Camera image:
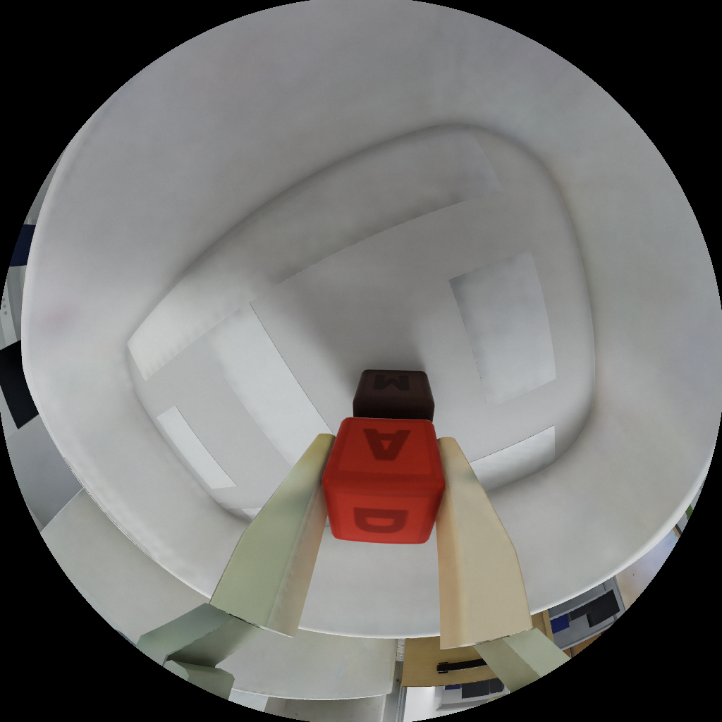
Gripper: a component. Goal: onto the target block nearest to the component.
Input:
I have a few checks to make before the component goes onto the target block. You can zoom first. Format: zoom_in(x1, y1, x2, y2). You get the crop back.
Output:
zoom_in(290, 340, 510, 560)
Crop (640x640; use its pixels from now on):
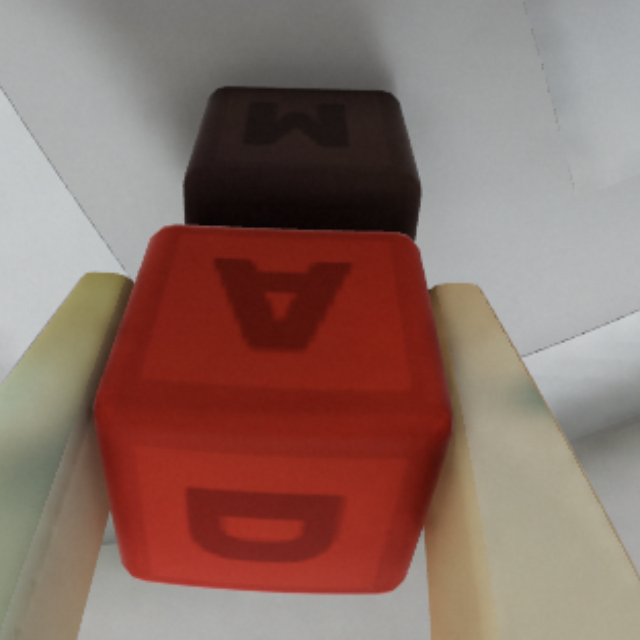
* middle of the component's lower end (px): (281, 322)
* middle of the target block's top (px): (298, 279)
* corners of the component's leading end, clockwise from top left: (156, 217), (414, 226), (385, 405), (168, 395)
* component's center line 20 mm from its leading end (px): (273, 429)
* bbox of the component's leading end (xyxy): [156, 217, 414, 405]
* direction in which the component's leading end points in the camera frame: [0.12, -0.34, 0.93]
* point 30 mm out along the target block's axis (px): (290, 436)
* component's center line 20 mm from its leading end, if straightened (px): (272, 432)
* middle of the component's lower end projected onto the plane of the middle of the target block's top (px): (283, 282)
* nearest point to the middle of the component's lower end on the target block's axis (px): (296, 319)

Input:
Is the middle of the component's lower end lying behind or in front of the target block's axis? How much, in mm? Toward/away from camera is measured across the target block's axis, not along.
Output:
0.6 mm behind

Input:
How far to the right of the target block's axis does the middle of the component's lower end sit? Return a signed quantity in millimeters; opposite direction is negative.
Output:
-2.1

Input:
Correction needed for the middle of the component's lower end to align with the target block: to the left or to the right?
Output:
right

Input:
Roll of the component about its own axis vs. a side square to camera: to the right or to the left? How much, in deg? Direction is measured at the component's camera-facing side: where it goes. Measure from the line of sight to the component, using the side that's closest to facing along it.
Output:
1° left

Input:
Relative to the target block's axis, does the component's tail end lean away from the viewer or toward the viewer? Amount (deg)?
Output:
1° toward
